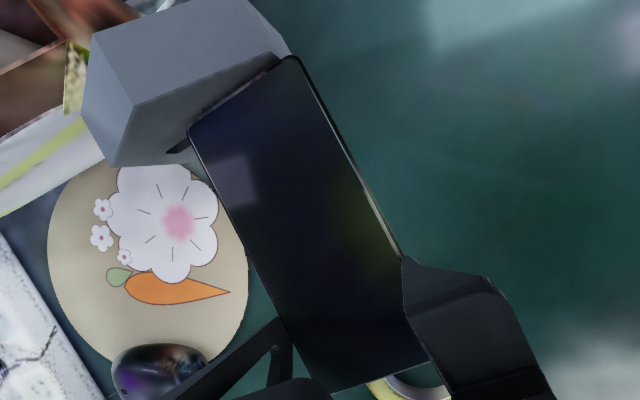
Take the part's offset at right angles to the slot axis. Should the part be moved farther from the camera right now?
Yes
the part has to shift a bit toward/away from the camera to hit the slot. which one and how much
away, 30.1 mm
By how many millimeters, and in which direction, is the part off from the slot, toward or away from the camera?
30.1 mm toward the camera
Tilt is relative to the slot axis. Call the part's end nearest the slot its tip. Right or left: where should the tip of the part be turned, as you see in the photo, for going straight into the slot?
left
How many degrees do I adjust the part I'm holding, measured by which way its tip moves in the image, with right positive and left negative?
-2°
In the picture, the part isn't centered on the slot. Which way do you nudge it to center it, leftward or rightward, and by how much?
Leftward, 17.7 mm
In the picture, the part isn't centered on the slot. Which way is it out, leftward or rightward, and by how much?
Rightward, 17.7 mm
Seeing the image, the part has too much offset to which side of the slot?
The right
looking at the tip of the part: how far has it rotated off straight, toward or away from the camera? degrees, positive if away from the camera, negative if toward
+2°
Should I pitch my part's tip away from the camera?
No.
